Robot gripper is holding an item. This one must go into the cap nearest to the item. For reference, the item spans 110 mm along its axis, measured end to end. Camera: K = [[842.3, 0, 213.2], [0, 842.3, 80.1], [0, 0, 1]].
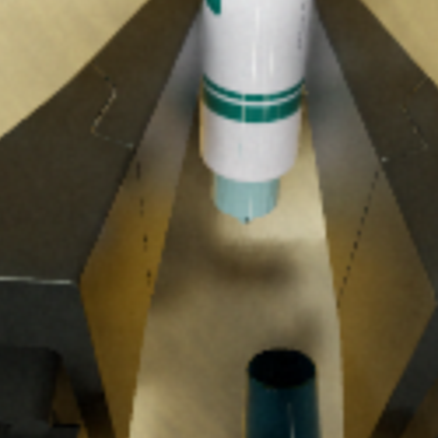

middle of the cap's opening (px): (281, 368)
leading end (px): (244, 221)
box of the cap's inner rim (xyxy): [249, 349, 313, 388]
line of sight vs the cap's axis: 54.9 degrees
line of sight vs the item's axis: 49.6 degrees
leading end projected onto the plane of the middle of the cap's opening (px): (248, 362)
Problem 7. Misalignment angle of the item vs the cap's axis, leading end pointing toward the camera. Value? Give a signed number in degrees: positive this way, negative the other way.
-14.7
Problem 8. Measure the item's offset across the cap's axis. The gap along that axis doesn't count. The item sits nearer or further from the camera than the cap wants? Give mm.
Further, 2 mm.
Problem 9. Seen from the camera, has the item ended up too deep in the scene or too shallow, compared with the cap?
Too deep
